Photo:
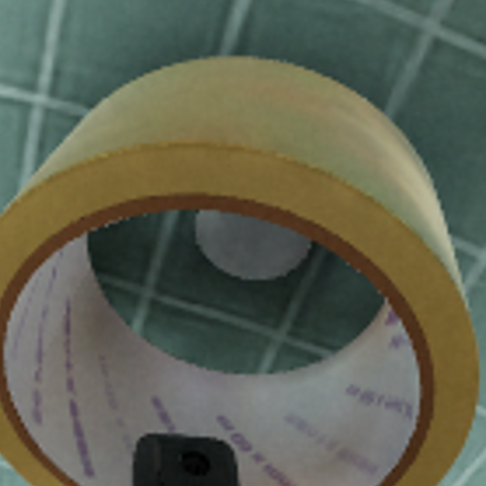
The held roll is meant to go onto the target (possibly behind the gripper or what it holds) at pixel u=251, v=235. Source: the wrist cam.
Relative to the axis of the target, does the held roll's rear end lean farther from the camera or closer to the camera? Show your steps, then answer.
Leading end at [239, 251]
50 mm back along its center line: [209, 387]
If it were straight, that would be at [206, 392]
The difference has a component of 5.9 px closer to the camera
At about 4.09 px/mm, that's 5.9 / 4.09 = 1.4 mm
Its rear end leans asin(1.4 / 50) = 2° that way, so its leading end points farther from the camera
Final answer: Closer
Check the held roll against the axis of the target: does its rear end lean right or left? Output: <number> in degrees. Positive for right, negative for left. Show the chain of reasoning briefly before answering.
Leading end at [239, 251]
50 mm back along its center line: [209, 387]
If it were straight, that would be at [206, 392]
The difference has a component of 1.7 px right
At about 5.58 px/mm, that's 1.7 / 5.58 = 0.3 mm
Its rear end leans asin(0.3 / 50) = 0° that way
Final answer: 0
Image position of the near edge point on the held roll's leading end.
[283, 60]
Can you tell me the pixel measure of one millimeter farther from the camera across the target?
3.5
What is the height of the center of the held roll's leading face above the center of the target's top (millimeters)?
8.1 mm
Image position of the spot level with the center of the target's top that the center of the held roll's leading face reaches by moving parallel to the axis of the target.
[243, 235]
